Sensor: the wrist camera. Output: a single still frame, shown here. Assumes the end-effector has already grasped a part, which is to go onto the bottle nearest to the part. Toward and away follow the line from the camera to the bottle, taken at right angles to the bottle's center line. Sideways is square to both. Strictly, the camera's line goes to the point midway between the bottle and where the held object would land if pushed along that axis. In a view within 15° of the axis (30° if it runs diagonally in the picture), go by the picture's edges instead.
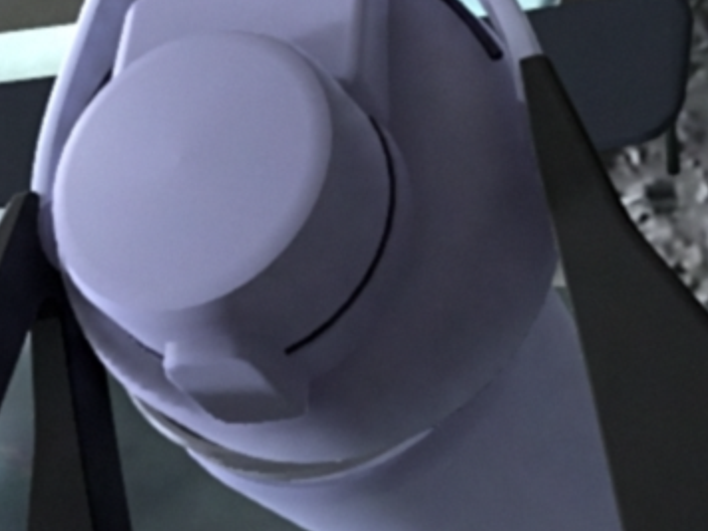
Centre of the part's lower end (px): (329, 230)
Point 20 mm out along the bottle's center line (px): (221, 199)
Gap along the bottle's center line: 6 mm
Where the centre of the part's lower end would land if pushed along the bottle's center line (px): (345, 249)
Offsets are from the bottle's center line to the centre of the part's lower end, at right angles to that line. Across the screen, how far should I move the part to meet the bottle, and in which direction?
8 mm to the left
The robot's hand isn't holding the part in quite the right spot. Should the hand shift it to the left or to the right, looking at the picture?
It should shift it to the left.
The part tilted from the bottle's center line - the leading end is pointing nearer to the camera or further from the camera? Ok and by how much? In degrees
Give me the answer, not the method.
Further, 5 degrees
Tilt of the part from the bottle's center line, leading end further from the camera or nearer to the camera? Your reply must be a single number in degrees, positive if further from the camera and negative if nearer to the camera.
5
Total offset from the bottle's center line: 10 mm
